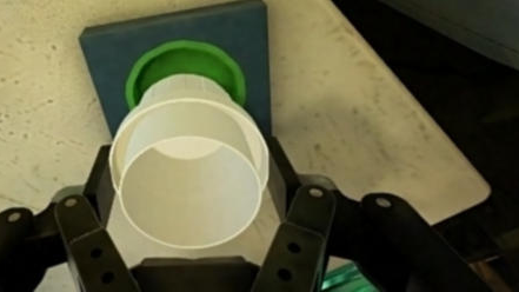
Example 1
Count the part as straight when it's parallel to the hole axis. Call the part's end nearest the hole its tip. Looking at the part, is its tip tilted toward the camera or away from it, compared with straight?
away
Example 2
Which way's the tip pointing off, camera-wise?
Away from the camera.
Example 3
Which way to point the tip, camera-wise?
Toward the camera.
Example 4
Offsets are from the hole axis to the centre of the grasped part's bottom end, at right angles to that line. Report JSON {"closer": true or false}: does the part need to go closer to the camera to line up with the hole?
{"closer": true}
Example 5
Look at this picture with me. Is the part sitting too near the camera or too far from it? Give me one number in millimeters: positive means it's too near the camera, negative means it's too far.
-12.7 mm
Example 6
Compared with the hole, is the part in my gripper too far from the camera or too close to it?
It's too far from the camera.
